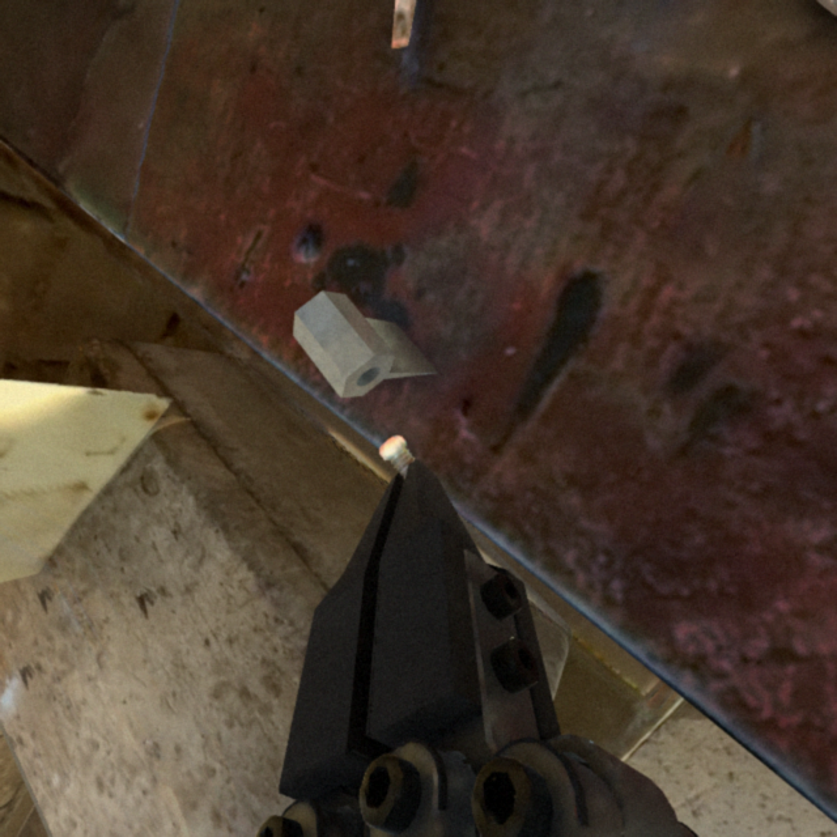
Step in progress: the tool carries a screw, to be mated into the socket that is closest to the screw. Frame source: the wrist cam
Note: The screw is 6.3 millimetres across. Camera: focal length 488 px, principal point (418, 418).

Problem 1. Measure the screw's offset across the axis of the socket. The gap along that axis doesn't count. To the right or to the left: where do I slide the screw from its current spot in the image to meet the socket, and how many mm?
To the right, 5.9 mm
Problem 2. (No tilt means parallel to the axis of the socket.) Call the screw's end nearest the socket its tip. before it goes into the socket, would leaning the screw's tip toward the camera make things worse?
yes
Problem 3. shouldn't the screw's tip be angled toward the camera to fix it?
no
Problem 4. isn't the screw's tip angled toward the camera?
yes
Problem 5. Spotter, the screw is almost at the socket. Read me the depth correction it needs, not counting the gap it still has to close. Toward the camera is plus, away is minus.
-8.3 mm
